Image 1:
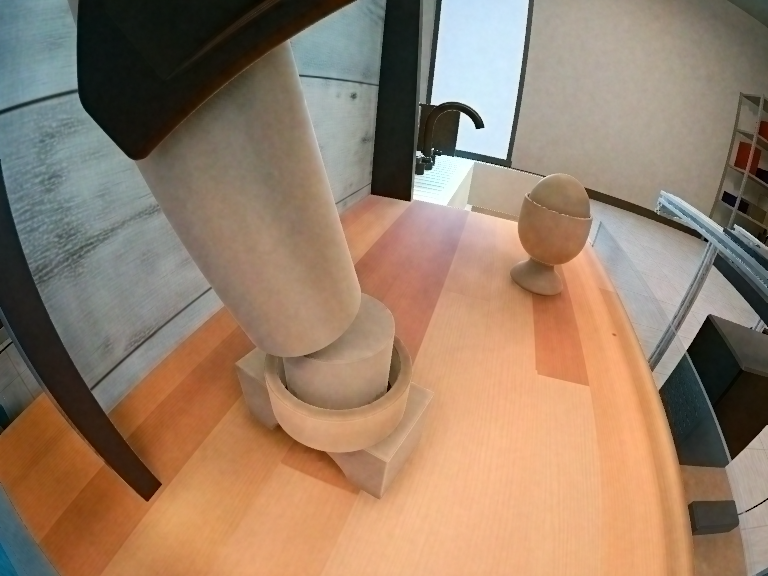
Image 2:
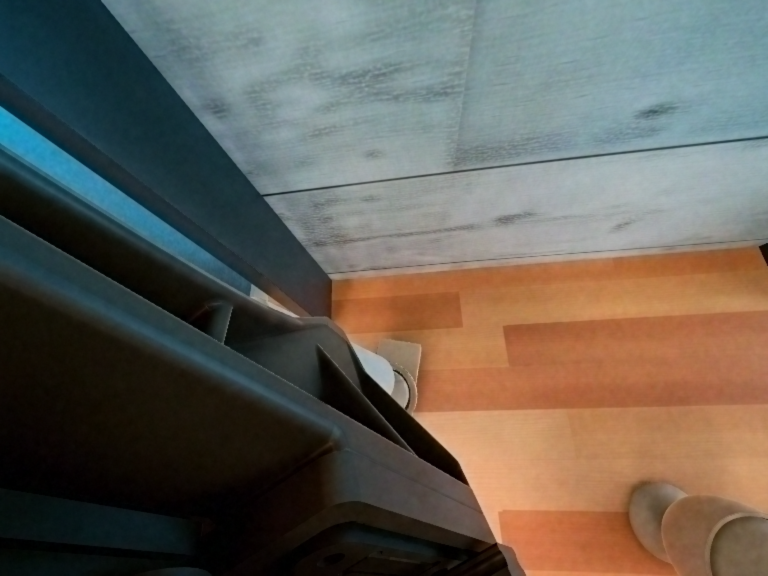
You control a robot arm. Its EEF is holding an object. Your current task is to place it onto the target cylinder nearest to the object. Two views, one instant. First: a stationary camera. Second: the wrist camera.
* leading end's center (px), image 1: [301, 304]
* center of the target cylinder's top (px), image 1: [336, 320]
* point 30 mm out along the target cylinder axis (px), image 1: [338, 201]
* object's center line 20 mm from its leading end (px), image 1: [268, 239]
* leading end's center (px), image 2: [371, 381]
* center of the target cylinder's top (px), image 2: [380, 394]
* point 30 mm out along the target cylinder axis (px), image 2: [372, 395]
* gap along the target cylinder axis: 5 mm
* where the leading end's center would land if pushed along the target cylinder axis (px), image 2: [372, 381]
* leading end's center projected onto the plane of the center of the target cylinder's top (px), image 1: [302, 322]
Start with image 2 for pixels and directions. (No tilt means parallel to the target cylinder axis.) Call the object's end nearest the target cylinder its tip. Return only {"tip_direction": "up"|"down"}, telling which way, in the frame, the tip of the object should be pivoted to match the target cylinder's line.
{"tip_direction": "up"}
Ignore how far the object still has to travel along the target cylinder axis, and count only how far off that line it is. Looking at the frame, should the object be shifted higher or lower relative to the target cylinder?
Lower
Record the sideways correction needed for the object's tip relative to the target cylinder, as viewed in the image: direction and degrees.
Left, 19°
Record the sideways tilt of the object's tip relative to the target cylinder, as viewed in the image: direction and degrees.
Right, 19°
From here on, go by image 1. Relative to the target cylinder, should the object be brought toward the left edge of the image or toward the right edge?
It should be brought toward the right edge.
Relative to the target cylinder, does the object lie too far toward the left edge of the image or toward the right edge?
It lies too far toward the left edge.
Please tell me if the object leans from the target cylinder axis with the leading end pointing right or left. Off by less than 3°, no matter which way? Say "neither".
right
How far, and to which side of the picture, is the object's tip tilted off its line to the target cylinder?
16° to the right
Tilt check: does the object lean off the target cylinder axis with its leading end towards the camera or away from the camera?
away
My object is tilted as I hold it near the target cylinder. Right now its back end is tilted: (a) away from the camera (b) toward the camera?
b
